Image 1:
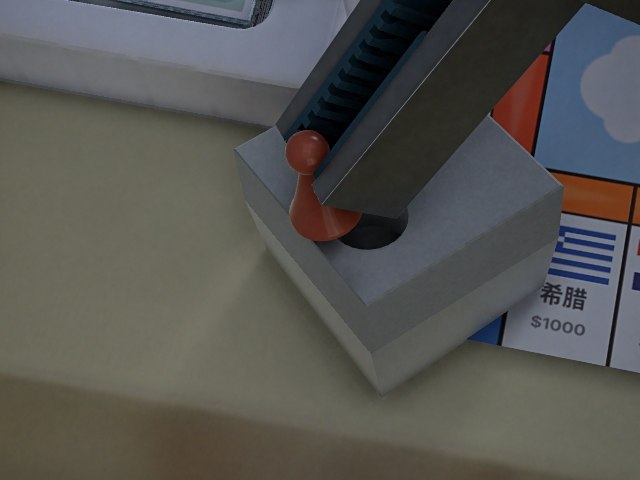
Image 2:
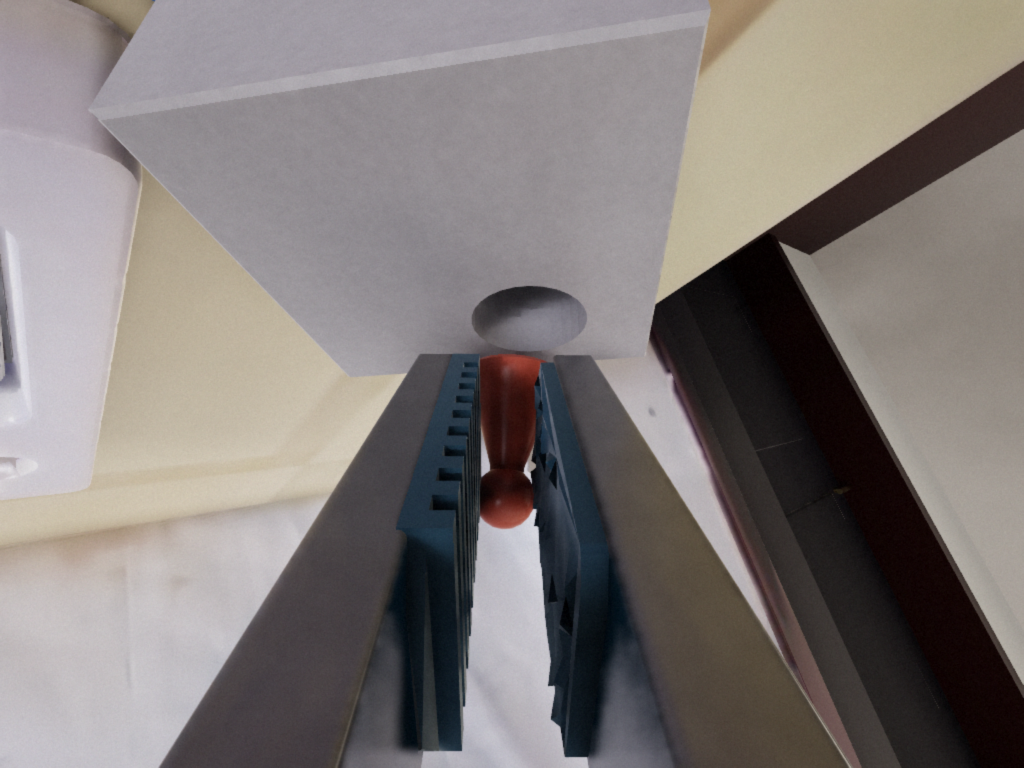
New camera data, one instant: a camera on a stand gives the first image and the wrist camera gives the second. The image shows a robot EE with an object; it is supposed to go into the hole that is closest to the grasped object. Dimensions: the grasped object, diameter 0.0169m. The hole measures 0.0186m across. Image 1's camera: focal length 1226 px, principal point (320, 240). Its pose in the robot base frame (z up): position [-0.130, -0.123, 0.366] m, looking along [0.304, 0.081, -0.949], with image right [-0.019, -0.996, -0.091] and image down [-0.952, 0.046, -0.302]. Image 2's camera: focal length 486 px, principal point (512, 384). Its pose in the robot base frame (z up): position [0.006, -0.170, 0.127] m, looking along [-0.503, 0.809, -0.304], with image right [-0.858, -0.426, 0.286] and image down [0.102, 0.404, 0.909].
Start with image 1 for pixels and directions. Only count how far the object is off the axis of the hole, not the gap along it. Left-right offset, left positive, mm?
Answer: 9.4 mm
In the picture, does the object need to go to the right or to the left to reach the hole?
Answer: It needs to go to the right.
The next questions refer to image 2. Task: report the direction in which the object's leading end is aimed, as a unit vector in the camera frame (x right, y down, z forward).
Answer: [0.08, -0.93, 0.36]
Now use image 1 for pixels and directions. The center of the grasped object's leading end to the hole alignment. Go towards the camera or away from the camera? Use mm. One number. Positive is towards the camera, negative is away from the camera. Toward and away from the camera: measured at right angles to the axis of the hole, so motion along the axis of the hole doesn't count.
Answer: -1.0
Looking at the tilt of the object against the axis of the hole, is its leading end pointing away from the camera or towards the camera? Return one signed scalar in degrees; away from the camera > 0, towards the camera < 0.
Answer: -2
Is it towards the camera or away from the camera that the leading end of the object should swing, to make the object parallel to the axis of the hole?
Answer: away
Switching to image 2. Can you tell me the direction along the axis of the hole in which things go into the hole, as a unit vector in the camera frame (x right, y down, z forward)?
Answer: [0.00, -0.89, 0.45]
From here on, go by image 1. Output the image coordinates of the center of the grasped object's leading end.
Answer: (327, 213)
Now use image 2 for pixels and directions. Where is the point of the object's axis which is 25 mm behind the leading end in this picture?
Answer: (502, 520)
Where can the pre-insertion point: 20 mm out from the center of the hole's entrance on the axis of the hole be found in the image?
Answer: (530, 438)
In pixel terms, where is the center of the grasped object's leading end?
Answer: (514, 373)
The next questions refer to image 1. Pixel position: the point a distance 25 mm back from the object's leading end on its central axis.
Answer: (303, 141)
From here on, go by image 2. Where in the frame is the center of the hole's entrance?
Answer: (529, 322)
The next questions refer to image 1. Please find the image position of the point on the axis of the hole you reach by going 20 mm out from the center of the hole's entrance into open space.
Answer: (363, 162)
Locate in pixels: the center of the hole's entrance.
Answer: (368, 217)
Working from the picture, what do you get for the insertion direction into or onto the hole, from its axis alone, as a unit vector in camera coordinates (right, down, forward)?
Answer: [0.09, 0.59, 0.80]
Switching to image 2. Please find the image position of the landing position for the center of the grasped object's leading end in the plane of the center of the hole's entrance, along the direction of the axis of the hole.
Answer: (514, 350)
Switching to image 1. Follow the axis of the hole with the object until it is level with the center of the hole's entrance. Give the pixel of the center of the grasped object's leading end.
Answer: (329, 225)
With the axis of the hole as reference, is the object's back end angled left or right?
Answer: left
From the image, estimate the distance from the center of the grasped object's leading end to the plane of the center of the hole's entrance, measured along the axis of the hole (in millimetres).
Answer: 4.5 mm
